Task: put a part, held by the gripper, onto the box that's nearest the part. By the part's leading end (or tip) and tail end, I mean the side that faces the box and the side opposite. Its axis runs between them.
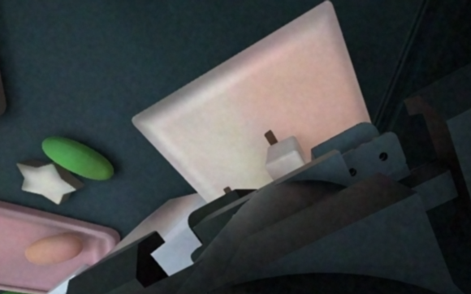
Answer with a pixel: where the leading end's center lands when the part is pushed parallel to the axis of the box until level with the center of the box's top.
(300, 175)
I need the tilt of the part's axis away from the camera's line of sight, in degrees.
27
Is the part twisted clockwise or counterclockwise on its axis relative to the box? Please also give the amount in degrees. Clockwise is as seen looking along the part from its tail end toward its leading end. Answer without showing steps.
0°
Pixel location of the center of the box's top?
(284, 162)
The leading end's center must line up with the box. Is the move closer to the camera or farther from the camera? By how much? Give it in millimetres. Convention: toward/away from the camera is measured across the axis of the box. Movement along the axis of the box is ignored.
14.4 mm closer
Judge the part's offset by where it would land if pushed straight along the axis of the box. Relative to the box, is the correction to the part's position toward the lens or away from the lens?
Toward the lens
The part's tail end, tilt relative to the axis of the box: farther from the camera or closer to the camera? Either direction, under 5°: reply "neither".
neither
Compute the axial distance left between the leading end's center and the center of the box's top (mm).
5.6
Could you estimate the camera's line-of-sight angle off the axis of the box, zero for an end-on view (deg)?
20
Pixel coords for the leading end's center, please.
(301, 178)
